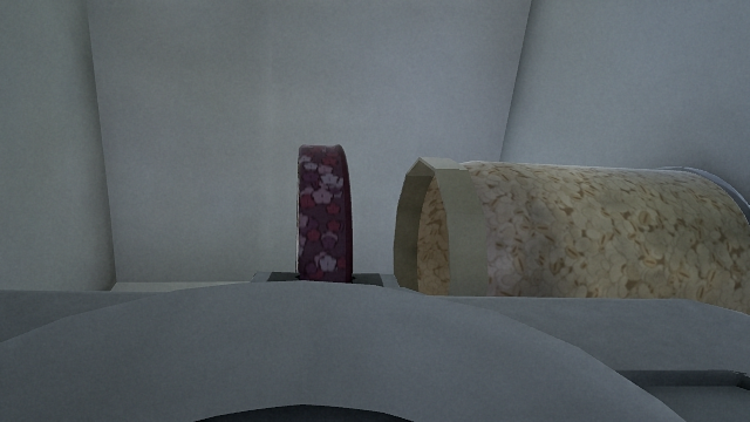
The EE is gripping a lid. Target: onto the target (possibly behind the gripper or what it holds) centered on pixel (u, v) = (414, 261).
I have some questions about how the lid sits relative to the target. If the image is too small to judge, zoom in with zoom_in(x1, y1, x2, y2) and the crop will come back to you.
zoom_in(210, 52, 580, 422)
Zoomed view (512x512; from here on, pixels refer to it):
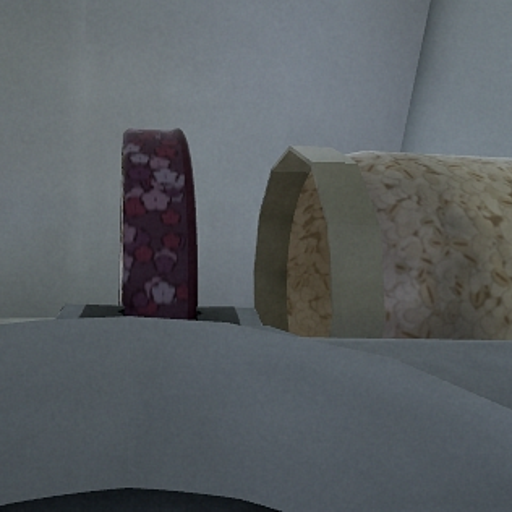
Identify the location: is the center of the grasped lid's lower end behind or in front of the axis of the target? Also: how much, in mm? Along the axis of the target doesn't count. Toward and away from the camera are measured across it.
0 mm
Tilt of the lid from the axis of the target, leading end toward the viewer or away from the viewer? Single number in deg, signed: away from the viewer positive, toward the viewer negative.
-1
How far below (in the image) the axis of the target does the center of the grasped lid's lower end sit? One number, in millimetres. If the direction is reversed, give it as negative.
+1
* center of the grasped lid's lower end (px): [177, 290]
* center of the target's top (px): [283, 290]
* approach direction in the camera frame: [0.98, 0.03, 0.19]
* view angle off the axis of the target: 74 deg
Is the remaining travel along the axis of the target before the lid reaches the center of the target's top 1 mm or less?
no
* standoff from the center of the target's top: 35 mm
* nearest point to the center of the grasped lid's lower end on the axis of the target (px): [178, 289]
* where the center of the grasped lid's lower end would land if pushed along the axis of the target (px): [283, 291]
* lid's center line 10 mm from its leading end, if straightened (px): [146, 290]
